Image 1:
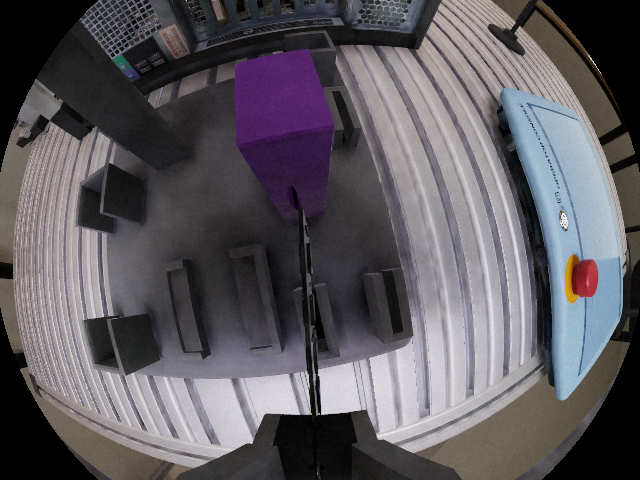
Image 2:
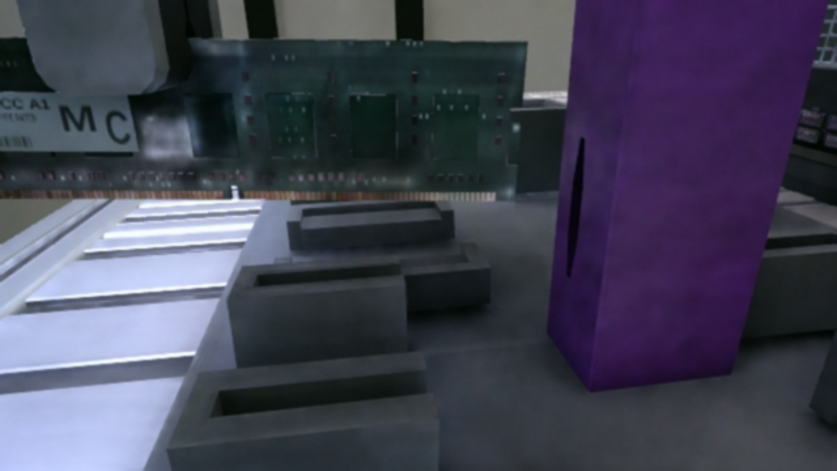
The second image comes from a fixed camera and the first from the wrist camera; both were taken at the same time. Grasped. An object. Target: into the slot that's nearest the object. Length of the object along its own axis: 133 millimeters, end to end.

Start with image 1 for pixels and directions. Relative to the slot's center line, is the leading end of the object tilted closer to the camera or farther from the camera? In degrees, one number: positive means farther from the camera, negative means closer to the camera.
1
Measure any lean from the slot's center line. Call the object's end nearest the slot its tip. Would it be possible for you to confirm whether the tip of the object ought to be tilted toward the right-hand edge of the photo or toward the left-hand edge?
It ought to be tilted toward the left-hand edge.
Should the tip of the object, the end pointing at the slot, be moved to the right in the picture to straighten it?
No
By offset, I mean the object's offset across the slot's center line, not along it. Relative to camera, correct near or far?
Far
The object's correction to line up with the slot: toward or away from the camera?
Away
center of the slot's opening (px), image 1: (294, 199)
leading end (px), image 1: (304, 220)
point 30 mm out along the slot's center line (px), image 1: (308, 272)
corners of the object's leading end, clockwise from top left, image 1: (298, 206), (302, 206), (308, 230), (305, 230)
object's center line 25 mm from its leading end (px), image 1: (309, 301)
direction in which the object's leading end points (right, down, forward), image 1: [-0.07, -0.98, 0.17]
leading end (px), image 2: (520, 125)
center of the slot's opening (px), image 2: (575, 211)
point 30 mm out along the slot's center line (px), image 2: (433, 221)
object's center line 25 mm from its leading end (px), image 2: (385, 124)
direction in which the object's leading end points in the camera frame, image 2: [1.00, 0.00, 0.02]
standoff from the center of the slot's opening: 1.39 cm
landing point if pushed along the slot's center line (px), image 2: (590, 121)
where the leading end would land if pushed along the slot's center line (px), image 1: (296, 180)
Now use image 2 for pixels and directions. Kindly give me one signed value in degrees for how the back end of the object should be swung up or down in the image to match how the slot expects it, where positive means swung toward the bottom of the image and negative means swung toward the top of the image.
+4°
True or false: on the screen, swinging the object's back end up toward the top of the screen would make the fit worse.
True
